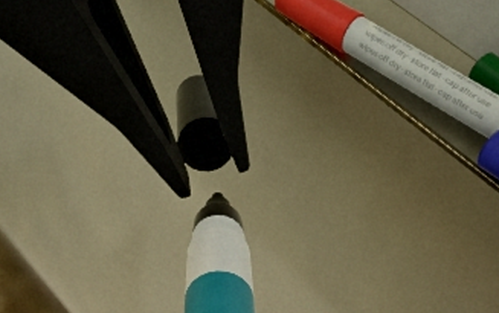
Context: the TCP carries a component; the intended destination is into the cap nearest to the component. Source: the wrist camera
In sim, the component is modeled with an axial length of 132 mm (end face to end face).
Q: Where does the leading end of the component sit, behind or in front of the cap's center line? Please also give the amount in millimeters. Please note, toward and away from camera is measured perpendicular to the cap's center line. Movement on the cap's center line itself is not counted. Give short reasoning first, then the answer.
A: Leading end at [217, 195], cap at [206, 145]
Gap along the axis ≈ 22.0 mm
Pushed straight in, it lands at [212, 161]
Its miss has a component of 17.2 px away from the viewer
Scale that way ≈ 3.03 px/mm
Offset = 17.2 / 3.03 = 5.7 mm
Final answer: Behind, 5.7 mm
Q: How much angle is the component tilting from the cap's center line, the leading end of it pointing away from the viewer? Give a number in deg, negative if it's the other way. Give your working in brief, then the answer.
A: If it were straight, the component would be seen about 28° from end-on
It's seen about 24° from end-on
Its rear end leans 28 - 24 = 4° toward the viewer, so its leading end points away from the viewer
Final answer: 4
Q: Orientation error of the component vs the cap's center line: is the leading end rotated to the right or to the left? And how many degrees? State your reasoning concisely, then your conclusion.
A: Leading end at [217, 195]
50 mm back along its center line: [219, 285]
If it were straight, that would be at [234, 296]
The difference has a component of 13.5 px to the left
At about 4.24 px/mm, that's 13.5 / 4.24 = 3.2 mm
Its rear end leans asin(3.2 / 50) = 4° that way, so its leading end points to the right
Final answer: Right, 4°
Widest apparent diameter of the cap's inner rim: 47 px
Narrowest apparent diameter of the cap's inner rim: 44 px
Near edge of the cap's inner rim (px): [202, 122]
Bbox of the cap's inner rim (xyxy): [182, 122, 229, 166]
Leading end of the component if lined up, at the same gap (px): [211, 178]
